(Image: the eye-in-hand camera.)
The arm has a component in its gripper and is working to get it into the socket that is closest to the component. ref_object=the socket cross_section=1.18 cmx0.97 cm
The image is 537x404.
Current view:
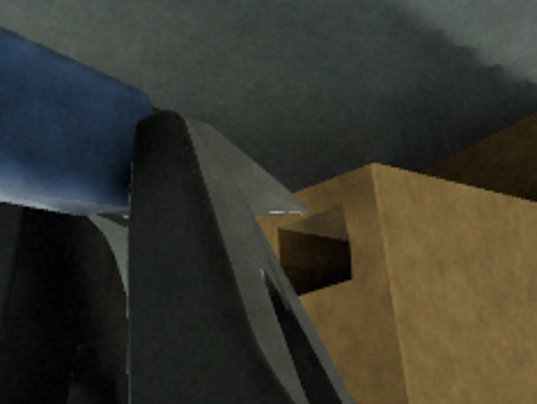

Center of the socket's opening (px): (314, 252)
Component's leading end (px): (294, 210)
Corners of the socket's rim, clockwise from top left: (275, 228), (344, 204), (355, 278), (284, 300)
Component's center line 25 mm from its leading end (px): (241, 194)
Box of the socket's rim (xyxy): [275, 204, 355, 300]
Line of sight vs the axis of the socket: 40.6°
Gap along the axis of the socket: 6 mm
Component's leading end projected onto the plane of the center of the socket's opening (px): (324, 216)
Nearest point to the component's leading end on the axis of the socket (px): (283, 247)
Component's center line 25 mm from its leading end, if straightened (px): (149, 182)
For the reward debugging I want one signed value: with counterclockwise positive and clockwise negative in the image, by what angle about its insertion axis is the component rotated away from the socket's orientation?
-7.9°
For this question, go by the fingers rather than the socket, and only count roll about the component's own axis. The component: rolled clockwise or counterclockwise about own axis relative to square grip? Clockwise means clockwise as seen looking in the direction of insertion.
Clockwise
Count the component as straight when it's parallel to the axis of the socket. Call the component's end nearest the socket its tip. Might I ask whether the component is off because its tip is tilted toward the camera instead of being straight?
No
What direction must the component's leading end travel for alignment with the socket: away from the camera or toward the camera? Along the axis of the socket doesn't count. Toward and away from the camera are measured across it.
Away
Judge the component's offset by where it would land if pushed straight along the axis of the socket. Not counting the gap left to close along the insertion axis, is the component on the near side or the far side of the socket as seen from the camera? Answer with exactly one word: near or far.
near
